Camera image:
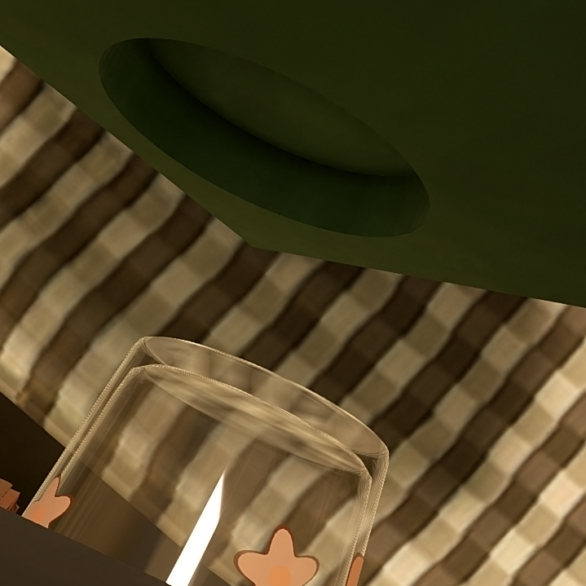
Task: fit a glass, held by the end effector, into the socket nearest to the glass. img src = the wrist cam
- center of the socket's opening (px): [260, 149]
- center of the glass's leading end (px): [262, 396]
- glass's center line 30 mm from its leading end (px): [197, 542]
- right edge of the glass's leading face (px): [386, 454]
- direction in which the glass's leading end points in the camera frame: [0.41, -0.87, 0.28]
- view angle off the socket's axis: 70°
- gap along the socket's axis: 33.9 mm
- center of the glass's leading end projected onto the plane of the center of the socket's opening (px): [331, 244]

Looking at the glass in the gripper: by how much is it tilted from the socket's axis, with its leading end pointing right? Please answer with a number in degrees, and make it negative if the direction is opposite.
0

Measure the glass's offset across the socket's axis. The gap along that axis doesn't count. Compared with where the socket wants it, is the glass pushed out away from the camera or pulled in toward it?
Pushed out

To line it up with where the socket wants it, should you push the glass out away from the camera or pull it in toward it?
Pull in

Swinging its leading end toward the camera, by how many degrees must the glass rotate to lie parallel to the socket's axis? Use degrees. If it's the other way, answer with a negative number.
5

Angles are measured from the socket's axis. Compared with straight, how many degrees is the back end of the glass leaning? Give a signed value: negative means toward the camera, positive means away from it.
-5°
